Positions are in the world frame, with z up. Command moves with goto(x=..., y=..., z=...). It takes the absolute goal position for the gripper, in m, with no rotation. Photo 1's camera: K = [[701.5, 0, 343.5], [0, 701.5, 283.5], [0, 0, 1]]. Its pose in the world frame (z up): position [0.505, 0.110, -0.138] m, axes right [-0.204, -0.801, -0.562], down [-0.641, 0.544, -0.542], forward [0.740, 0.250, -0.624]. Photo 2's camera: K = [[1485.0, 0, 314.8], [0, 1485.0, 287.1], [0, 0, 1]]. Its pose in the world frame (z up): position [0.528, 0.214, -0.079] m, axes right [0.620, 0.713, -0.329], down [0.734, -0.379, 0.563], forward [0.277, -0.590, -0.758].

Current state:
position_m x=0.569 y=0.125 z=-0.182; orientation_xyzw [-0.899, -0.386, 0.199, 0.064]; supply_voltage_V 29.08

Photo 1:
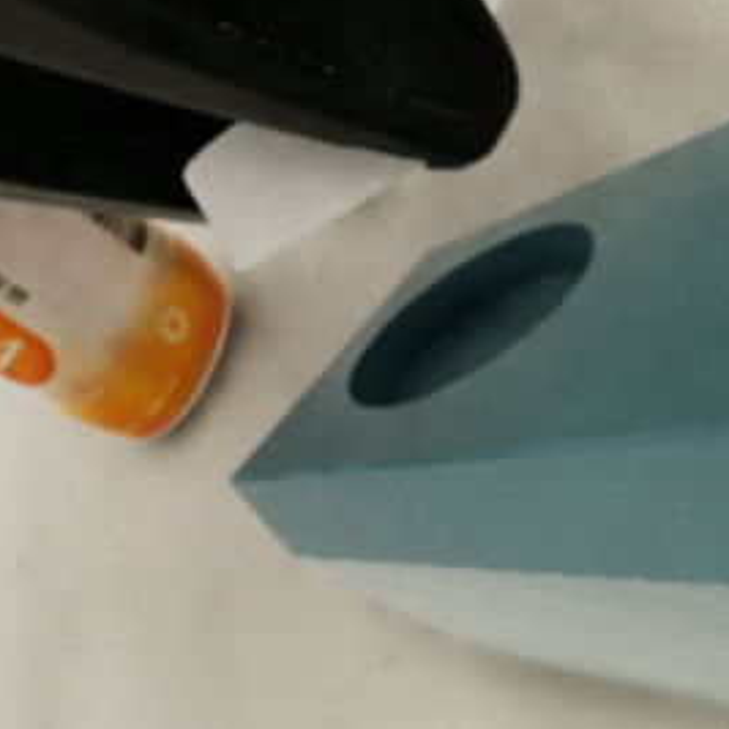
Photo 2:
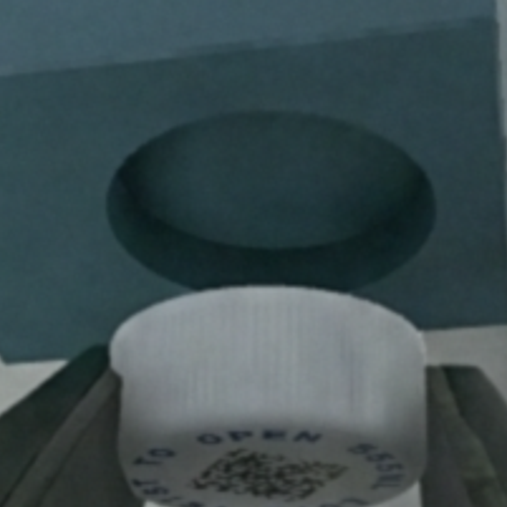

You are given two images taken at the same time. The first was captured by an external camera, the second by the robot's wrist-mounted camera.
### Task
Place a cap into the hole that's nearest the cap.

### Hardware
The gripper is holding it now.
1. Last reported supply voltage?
29.08 V
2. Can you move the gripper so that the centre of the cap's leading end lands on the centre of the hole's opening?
goto(x=0.562, y=0.122, z=-0.200)
